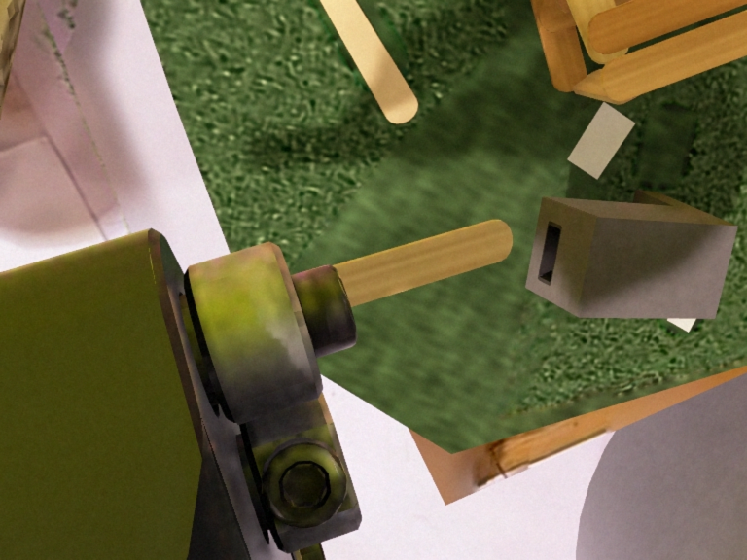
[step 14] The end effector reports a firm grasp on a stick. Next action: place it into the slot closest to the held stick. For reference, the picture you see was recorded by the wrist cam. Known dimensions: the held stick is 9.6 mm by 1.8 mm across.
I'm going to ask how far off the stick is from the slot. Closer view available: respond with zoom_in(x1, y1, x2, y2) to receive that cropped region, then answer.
zoom_in(350, 130, 610, 390)
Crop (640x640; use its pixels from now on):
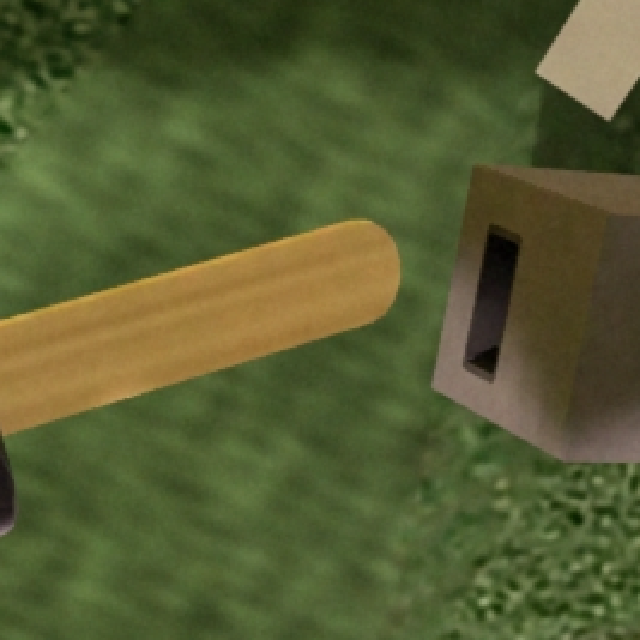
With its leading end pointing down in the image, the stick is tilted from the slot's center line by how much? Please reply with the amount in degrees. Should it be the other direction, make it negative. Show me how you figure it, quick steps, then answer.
Leading end at (396, 260)
30 mm back along its center line: (102, 348)
If it were straight, that would be at (96, 245)
The difference has a component of 102.7 px down in the image
At about 11.58 px/mm, that's 102.7 / 11.58 = 8.9 mm
Its back end leans asin(8.9 / 30) = 17° that way, so its leading end points up in the image
Answer: -17
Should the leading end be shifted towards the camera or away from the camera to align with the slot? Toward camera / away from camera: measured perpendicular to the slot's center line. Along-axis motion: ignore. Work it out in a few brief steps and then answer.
Leading end at (396, 260), slot at (491, 303)
Gap along the axis ≈ 13.2 mm
Pushed straight in, it lands at (517, 267)
Its miss has a component of 23.3 px towards the camera
Scale that way ≈ 6.14 px/mm
Offset = 23.3 / 6.14 = 3.8 mm
Answer: away
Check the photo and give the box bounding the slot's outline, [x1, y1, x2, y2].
[465, 231, 519, 375]
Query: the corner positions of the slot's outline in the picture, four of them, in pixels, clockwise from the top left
(489, 231), (519, 244), (493, 375), (465, 360)
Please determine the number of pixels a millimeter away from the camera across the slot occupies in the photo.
6.0
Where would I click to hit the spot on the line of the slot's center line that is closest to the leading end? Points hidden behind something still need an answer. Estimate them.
(372, 298)
